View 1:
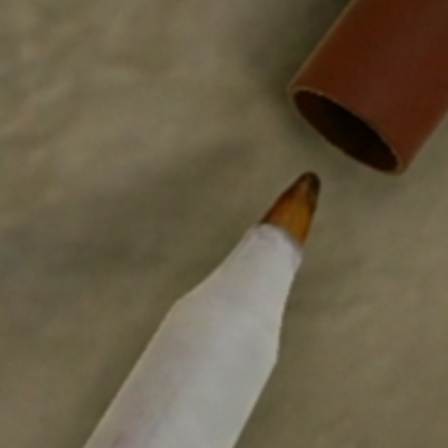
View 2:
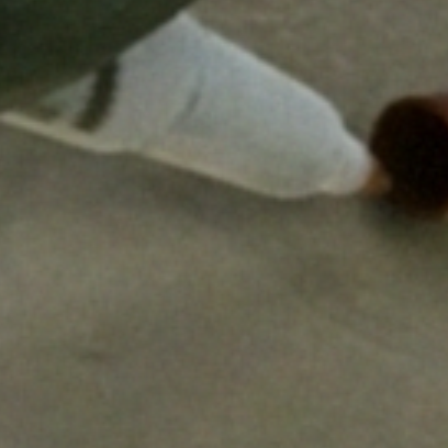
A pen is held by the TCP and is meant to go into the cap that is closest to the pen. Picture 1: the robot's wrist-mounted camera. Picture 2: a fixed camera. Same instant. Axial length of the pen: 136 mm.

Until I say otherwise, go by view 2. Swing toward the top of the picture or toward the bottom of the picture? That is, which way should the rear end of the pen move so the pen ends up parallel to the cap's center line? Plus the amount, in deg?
down, 16 degrees
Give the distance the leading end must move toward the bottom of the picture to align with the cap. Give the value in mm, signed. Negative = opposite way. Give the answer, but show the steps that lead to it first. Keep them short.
Leading end at (383, 184), cap at (416, 159)
Gap along the axis ≈ 3.7 mm
Pushed straight in, it lands at (411, 178)
Its miss has a component of 17.4 px toward the bottom of the picture
Scale that way ≈ 11.84 px/mm
Offset = 17.4 / 11.84 = 1.5 mm
So: -1.5
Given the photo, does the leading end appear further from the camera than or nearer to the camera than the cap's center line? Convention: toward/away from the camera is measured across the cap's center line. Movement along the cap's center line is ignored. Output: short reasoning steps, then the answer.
View 2: leading end at (383, 184), cap at (416, 159)
View 1: leading end at (313, 175), cap at (345, 131)
Let g be the gap along the axis, d the offset away from view 2's camera, and s the offset downward in view 2
s ≈ 1.5 mm
In view 2 it looks 3.1 mm out along the axis: 0.63 g + 0.77 d - 0.01 s = 3.1
In view 1 it looks 4.1 mm out along the axis: 0.96 g + 0.17 d + 0.23 s = 4.1
Solving: g = 3.7 mm, d = 1.0 mm
So: further
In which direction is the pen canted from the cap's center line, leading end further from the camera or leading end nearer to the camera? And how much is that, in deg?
further, 20 degrees
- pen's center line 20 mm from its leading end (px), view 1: (196, 382)
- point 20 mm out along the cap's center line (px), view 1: (180, 350)
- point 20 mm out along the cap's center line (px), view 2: (242, 194)
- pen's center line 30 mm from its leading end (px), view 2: (181, 94)
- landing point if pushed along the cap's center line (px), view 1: (342, 137)
